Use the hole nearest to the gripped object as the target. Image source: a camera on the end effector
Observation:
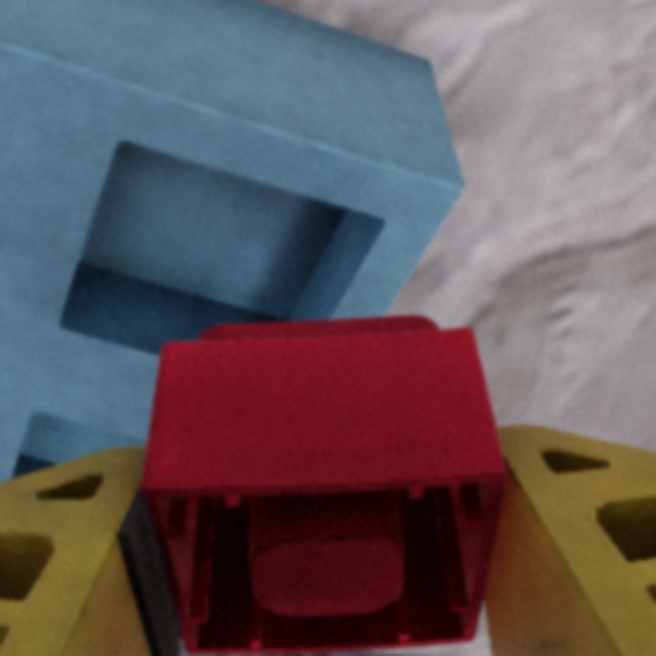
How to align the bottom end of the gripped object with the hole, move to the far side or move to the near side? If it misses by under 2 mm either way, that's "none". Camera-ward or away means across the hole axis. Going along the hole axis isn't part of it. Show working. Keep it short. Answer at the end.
Leading end at [320, 402], hole at [211, 279]
Gap along the axis ≈ 22.3 mm
Pushed straight in, it lands at [315, 273]
Its miss has a component of 8.0 px to the near side
Scale that way ≈ 5.44 px/mm
Offset = 8.0 / 5.44 = 1.5 mm
Answer: none
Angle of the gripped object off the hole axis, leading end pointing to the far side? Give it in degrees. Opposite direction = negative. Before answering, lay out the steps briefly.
If it were straight, the gripped object would be seen about 51° from end-on
It's seen about 47° from end-on
Its rear end leans 51 - 47 = 4° to the near side, so its leading end points to the far side
Answer: 4
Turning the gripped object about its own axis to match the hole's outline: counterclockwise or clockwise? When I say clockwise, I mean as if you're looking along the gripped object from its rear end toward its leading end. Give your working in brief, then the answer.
Across its leading end, its midline runs from [205, 406] to [435, 395]
Matched to the hole, that would run from [210, 373] to [423, 427]
So it's rolled about 24° counterclockwise
Answer: Clockwise
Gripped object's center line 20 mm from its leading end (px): [326, 544]
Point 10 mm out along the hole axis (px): [207, 332]
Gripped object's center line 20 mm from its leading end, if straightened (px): [326, 551]
